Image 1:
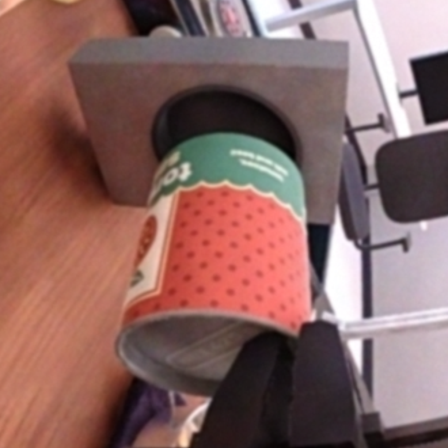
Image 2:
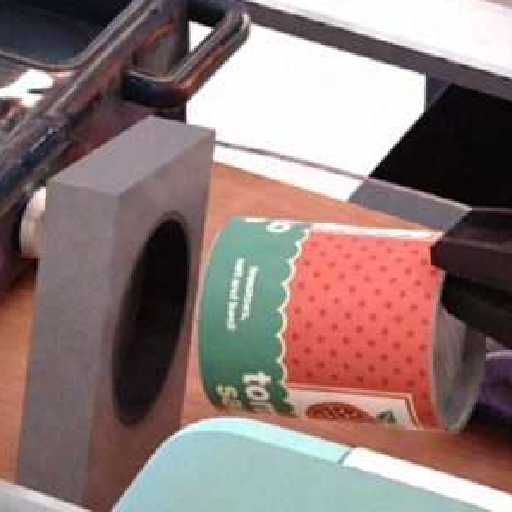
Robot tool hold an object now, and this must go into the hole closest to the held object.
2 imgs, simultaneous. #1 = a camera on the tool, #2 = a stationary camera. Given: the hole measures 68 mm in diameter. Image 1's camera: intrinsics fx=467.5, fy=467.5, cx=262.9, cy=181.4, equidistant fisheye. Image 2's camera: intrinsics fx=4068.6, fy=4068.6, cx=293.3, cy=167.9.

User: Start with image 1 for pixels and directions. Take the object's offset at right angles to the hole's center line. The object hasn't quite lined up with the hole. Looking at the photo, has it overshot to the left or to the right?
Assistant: It has overshot to the right.
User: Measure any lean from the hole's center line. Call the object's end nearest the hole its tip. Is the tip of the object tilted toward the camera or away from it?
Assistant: away
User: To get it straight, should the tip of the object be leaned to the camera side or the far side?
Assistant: Lean it 3° to the camera side.
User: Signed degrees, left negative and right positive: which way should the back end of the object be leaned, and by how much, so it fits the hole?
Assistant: -7°
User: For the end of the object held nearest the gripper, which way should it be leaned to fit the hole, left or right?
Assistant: left
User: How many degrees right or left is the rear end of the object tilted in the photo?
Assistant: 7° right.
